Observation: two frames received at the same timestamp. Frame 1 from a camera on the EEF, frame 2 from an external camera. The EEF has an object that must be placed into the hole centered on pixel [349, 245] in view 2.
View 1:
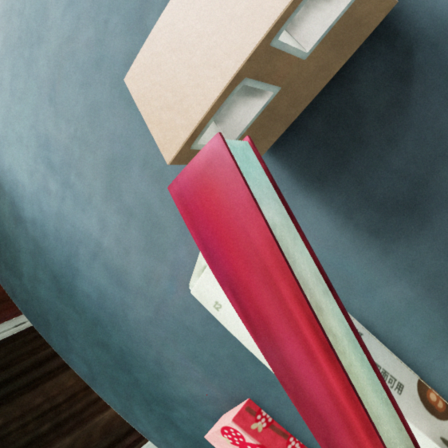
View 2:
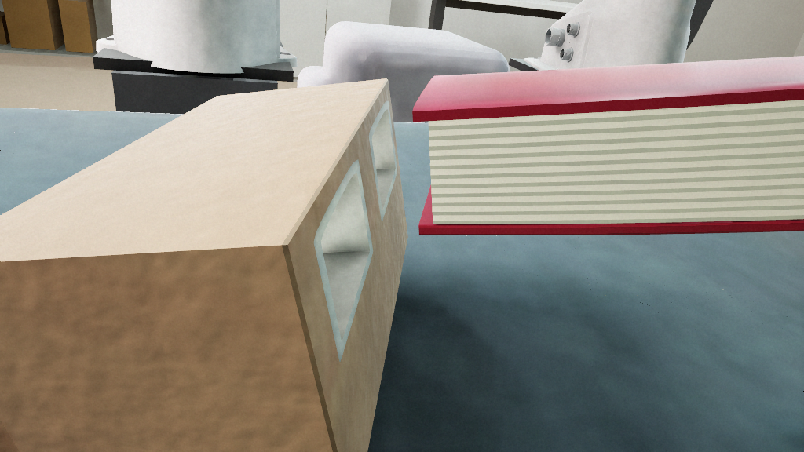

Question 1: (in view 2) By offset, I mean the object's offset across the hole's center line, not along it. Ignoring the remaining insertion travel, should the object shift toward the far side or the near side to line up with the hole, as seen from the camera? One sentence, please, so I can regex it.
It should shift toward the far side.
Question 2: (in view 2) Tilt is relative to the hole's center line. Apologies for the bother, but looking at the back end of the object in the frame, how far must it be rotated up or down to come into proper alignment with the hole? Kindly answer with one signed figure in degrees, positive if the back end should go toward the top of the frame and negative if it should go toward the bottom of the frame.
+3°
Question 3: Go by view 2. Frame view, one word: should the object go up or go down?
down
